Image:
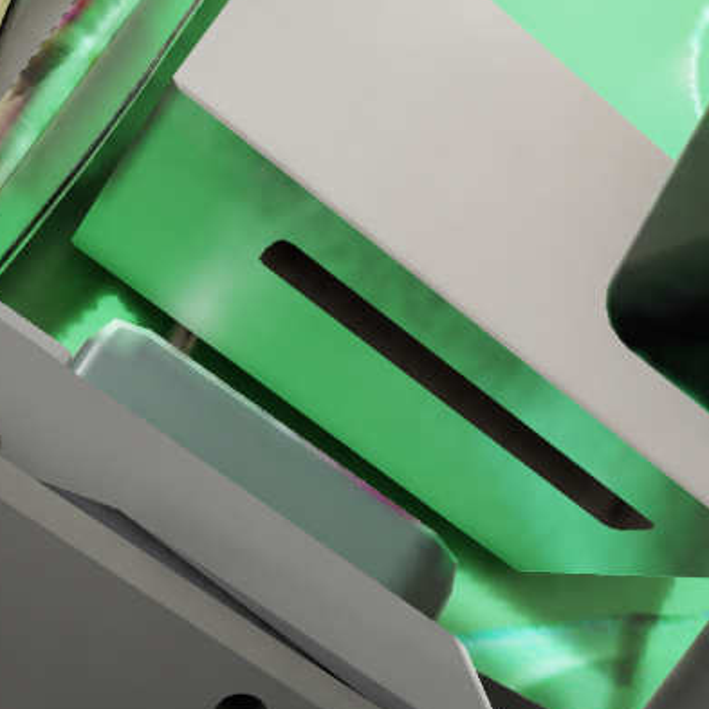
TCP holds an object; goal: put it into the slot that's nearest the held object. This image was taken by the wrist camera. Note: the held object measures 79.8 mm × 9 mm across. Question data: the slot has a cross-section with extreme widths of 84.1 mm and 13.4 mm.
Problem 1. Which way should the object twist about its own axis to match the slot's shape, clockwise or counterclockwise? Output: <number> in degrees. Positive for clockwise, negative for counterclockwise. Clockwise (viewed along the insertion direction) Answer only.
1
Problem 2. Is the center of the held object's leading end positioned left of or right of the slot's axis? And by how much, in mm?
Left, 21.4 mm
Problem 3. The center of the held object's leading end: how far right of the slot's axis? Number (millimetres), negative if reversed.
-21.4
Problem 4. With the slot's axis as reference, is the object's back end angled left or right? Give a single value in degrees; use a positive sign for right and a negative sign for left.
1
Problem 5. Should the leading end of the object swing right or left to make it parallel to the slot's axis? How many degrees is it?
Right, 1°
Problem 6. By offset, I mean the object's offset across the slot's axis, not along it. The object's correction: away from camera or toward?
Toward the camera.
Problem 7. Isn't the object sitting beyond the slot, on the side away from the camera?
Yes
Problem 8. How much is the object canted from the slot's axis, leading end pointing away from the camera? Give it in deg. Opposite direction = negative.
2
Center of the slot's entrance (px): (460, 395)
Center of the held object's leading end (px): (292, 436)
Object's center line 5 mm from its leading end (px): (279, 460)
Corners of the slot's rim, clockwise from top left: (254, 257), (282, 235), (661, 529), (610, 530)
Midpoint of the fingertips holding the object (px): (221, 548)
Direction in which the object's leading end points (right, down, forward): [0.50, -0.81, 0.30]
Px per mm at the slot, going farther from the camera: 2.4
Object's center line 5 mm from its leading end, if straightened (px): (278, 459)
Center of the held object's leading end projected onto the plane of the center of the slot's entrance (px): (344, 352)
